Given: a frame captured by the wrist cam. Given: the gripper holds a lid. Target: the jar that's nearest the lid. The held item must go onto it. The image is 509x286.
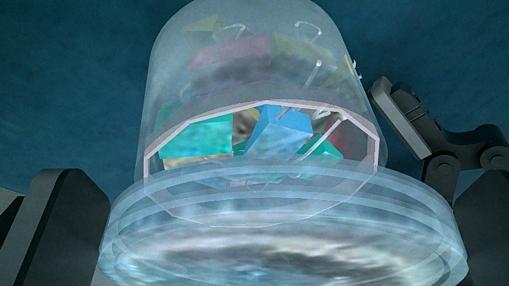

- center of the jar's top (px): (262, 182)
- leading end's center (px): (276, 243)
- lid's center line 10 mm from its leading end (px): (276, 276)
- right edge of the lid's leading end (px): (442, 243)
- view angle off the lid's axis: 71°
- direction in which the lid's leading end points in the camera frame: [0.03, -0.80, 0.59]
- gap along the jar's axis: 0.0293 m
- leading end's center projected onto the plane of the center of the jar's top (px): (265, 166)

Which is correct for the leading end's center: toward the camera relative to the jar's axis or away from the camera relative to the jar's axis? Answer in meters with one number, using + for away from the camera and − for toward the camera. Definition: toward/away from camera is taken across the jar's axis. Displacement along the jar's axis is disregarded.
-0.0117

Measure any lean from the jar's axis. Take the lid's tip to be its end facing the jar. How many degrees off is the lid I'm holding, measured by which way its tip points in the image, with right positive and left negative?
8°

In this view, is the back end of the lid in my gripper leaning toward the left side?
Yes
